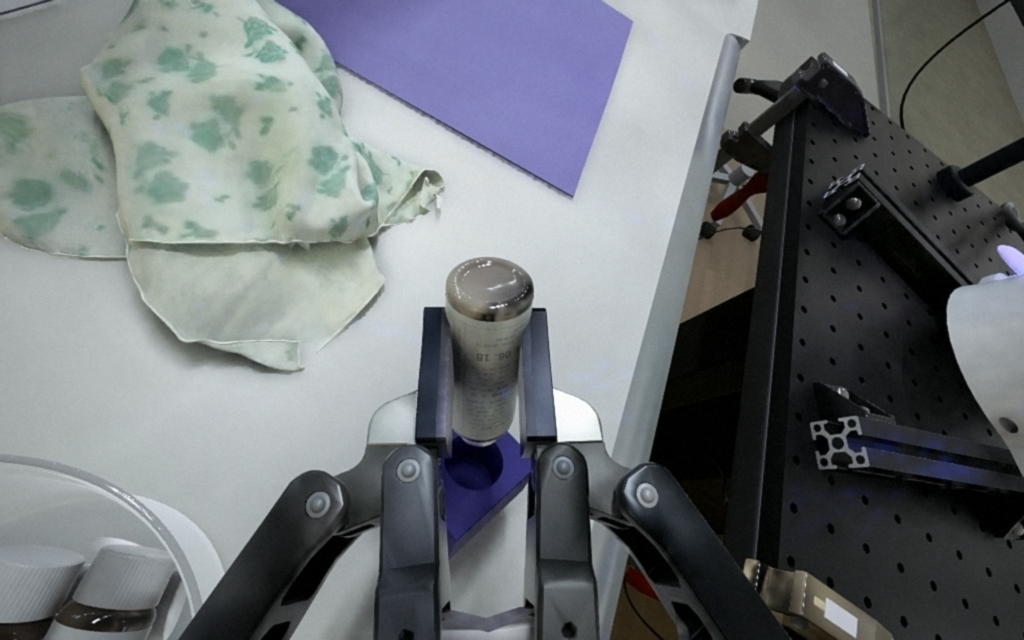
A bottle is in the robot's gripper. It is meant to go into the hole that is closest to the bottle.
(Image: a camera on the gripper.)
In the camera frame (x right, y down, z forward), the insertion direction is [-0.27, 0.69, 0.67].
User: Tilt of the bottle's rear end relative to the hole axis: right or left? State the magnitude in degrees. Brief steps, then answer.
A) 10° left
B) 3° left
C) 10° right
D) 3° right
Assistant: Leading end at [480, 427]
50 mm back along its center line: [486, 333]
If it were straight, that would be at [516, 338]
The difference has a component of 29.2 px left
At about 3.38 px/mm, that's 29.2 / 3.38 = 8.6 mm
Its rear end leans asin(8.6 / 50) = 10° that way, so its leading end points right
Answer: A

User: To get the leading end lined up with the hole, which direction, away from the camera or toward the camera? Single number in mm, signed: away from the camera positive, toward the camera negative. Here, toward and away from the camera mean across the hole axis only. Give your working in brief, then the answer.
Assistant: Leading end at [480, 427], hole at [474, 460]
Gap along the axis ≈ 23.2 mm
Pushed straight in, it lands at [467, 457]
Its miss has a component of 0.4 px away from the camera
Scale that way ≈ 2.24 px/mm
Offset = 0.4 / 2.24 = 0.2 mm
Answer: -0.2

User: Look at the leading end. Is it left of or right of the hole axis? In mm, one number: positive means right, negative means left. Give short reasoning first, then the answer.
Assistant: Leading end at [480, 427], hole at [474, 460]
Gap along the axis ≈ 23.2 mm
Pushed straight in, it lands at [467, 457]
Its miss has a component of 7.1 px left
Scale that way ≈ 2.45 px/mm
Offset = 7.1 / 2.45 = 2.9 mm
Answer: -2.9
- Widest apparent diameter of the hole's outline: 61 px
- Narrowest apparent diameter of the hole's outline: 55 px
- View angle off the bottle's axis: 33°
